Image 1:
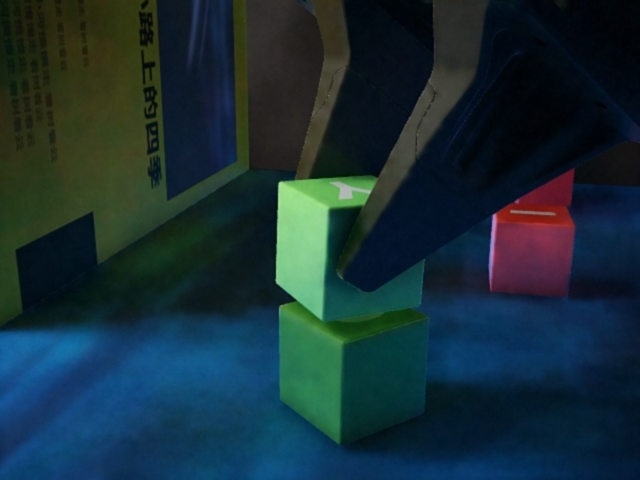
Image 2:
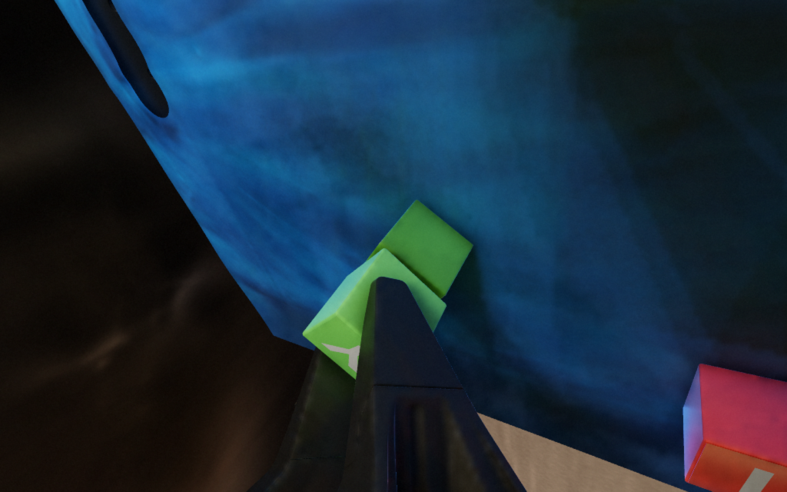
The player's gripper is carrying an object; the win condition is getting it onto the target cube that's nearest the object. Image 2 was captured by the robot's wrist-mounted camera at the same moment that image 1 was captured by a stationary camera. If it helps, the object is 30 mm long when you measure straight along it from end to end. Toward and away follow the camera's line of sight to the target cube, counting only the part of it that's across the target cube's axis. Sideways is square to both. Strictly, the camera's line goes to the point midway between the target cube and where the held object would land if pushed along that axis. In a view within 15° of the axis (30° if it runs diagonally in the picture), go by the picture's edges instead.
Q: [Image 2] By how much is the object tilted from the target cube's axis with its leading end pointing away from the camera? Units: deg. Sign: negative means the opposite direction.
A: -1

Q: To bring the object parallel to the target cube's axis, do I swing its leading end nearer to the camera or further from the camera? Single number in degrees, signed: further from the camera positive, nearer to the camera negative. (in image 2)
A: 1

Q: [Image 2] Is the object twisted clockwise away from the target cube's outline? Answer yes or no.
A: Yes

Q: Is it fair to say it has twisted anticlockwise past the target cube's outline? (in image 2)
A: No

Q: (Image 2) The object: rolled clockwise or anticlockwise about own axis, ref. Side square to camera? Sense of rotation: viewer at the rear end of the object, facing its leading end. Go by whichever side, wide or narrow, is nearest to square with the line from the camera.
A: clockwise

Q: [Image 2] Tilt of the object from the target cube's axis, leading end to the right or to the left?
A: left

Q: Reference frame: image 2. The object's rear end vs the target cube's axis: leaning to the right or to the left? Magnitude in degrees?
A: 2° right

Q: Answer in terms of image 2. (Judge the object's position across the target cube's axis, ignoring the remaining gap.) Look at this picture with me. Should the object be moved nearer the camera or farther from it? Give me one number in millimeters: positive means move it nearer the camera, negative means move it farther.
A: -3.2 mm
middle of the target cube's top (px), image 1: (353, 310)
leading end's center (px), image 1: (346, 295)
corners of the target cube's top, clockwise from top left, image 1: (277, 304), (362, 282), (431, 315), (342, 343)
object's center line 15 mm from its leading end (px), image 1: (349, 243)
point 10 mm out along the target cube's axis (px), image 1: (354, 275)
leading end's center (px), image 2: (394, 289)
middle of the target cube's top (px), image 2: (395, 286)
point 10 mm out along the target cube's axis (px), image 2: (382, 305)
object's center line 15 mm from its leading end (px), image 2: (374, 319)
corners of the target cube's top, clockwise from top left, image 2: (379, 242), (446, 296), (408, 324), (351, 278)
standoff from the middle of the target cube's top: 3.4 mm
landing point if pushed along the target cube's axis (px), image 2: (398, 282)
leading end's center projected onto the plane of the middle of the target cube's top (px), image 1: (345, 306)
